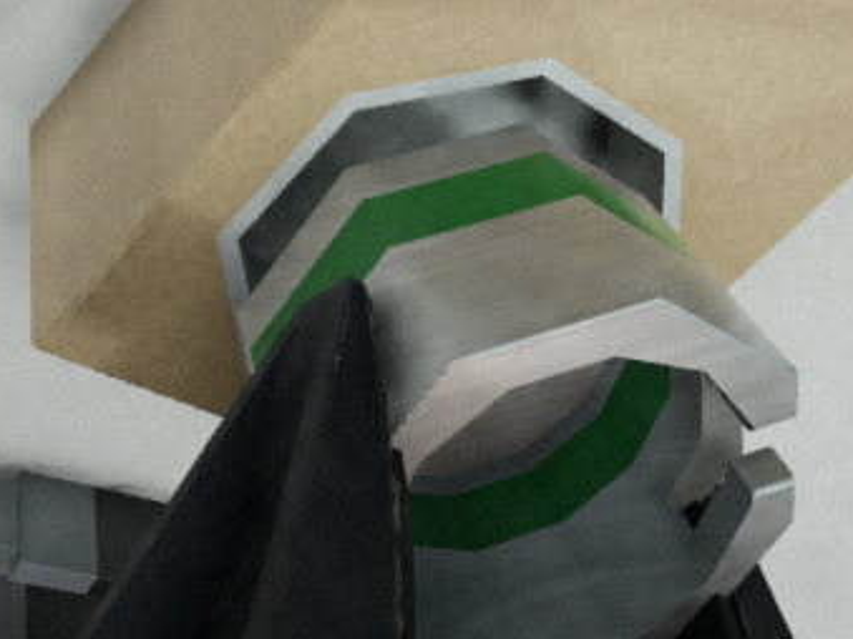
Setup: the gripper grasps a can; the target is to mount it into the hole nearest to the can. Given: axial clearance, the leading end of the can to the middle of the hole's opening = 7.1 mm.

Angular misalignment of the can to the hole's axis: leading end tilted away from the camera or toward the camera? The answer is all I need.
away
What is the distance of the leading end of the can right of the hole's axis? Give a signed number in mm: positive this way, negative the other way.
-2.5
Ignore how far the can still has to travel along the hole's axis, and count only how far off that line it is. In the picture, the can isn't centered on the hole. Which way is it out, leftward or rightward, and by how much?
Leftward, 2.5 mm
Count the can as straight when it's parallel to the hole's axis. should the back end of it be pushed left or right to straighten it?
left
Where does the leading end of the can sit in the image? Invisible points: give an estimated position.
(456, 321)
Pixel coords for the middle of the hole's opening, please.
(462, 260)
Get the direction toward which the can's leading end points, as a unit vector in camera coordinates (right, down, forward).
[-0.34, -0.46, 0.82]
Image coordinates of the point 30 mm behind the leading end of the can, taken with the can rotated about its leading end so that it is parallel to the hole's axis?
(540, 573)
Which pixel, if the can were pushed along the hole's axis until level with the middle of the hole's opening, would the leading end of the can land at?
(441, 273)
